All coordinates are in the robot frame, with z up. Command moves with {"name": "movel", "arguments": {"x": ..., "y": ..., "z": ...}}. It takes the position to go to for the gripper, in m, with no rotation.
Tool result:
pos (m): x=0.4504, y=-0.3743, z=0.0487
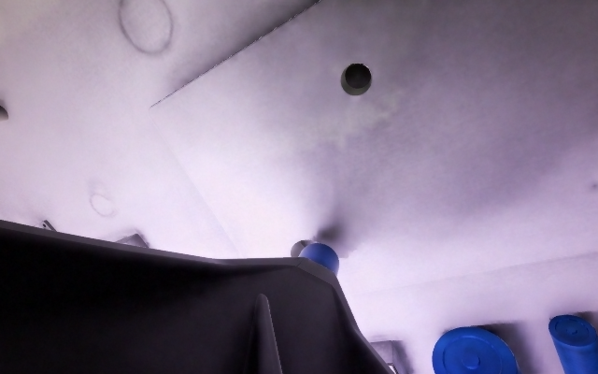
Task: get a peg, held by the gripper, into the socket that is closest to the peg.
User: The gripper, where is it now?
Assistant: x=0.4504, y=-0.3743, z=0.0487
